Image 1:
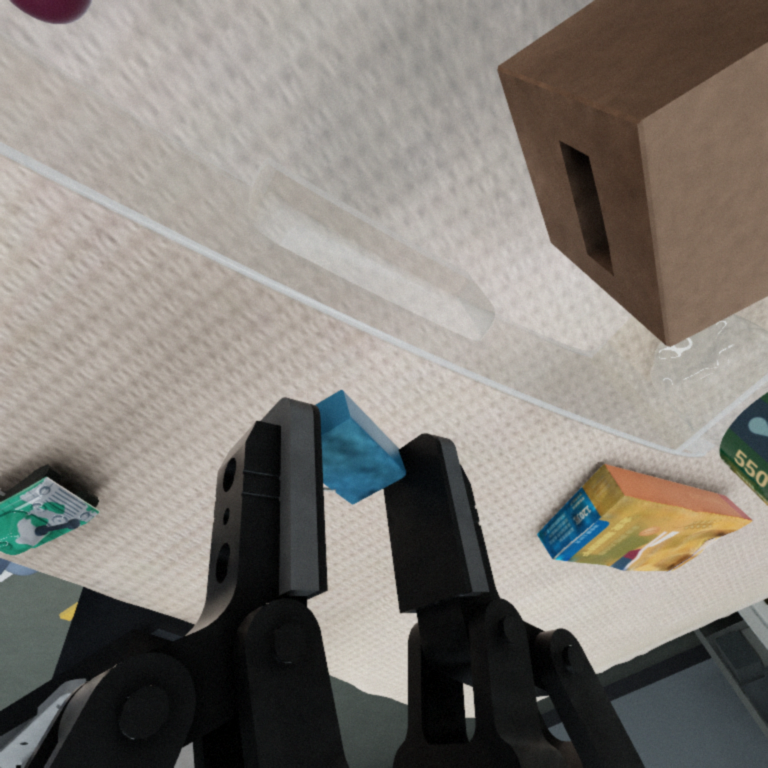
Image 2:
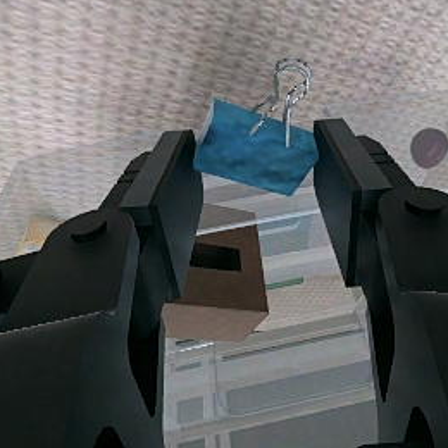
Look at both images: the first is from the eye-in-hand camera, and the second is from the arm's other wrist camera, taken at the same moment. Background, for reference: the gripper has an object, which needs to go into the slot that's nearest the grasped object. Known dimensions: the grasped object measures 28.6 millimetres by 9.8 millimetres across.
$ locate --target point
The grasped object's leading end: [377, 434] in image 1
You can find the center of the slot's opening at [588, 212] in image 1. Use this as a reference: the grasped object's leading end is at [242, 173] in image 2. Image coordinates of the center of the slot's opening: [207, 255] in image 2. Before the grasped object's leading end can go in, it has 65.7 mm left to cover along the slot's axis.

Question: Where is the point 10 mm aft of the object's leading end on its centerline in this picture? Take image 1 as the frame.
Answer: [342, 454]
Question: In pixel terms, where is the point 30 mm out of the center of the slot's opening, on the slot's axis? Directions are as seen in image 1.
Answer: [468, 283]
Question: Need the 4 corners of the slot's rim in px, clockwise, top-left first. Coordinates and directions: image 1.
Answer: [558, 139], [590, 156], [615, 277], [587, 254]
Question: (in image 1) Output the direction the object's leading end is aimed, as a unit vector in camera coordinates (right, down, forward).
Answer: [0.85, -0.49, -0.17]
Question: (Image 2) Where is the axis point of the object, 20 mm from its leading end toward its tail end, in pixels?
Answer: [274, 116]
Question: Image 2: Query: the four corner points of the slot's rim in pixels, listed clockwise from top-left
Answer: [173, 238], [239, 249], [241, 272], [171, 263]
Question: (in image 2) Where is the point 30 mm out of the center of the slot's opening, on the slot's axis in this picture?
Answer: [232, 213]
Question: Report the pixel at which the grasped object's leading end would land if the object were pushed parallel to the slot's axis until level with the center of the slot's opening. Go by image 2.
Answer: [179, 289]
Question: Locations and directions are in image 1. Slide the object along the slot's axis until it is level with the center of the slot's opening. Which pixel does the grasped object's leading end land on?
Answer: [642, 288]
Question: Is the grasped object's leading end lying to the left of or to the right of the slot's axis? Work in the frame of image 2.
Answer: Left
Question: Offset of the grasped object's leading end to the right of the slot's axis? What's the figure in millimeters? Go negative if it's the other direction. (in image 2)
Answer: -3.5
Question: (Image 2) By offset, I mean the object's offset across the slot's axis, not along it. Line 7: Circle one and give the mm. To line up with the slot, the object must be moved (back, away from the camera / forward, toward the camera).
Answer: Back, away from the camera, 20.4 mm
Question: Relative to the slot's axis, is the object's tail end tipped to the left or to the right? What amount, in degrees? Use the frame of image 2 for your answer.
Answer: 0°
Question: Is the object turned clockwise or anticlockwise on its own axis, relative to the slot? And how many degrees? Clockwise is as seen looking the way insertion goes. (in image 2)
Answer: 4° clockwise
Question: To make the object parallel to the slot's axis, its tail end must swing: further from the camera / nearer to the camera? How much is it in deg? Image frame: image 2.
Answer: 0°
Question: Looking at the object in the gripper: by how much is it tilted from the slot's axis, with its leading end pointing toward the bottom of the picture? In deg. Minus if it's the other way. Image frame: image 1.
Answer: 0
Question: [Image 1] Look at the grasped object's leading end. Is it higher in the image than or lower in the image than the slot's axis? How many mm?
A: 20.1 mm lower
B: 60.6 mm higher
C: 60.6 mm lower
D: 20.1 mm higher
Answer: A
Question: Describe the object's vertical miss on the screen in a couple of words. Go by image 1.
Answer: Too far down
